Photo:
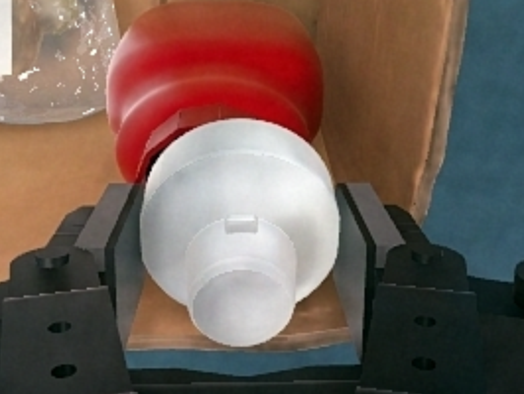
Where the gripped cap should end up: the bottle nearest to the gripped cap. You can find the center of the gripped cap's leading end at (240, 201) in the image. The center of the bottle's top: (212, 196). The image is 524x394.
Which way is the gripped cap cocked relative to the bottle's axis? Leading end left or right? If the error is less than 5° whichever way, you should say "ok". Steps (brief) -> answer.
Leading end at (240, 201)
30 mm back along its center line: (241, 289)
If it were straight, that would be at (242, 273)
The difference has a component of 1.2 px left
At about 5.44 px/mm, that's 1.2 / 5.44 = 0.2 mm
Its rear end leans asin(0.2 / 30) = 0° that way
=> ok

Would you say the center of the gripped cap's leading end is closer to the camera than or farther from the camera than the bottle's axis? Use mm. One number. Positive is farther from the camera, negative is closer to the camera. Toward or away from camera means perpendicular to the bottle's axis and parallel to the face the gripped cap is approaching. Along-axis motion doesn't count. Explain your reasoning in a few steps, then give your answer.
Leading end at (240, 201), bottle at (212, 196)
Gap along the axis ≈ 4.1 mm
Pushed straight on, it lands at (239, 193)
Its miss has a component of 2.4 px closer to the camera
Scale that way ≈ 4.02 px/mm
Offset = 2.4 / 4.02 = 0.6 mm
=> -0.6

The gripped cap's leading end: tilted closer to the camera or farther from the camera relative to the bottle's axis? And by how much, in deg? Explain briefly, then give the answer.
Leading end at (240, 201)
30 mm back along its center line: (241, 289)
If it were straight, that would be at (242, 273)
The difference has a component of 17.0 px farther from the camera
At about 4.73 px/mm, that's 17.0 / 4.73 = 3.6 mm
Its rear end leans asin(3.6 / 30) = 7° that way, so its leading end points closer to the camera
=> 7° closer
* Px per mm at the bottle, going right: 4.4
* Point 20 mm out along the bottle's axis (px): (210, 238)
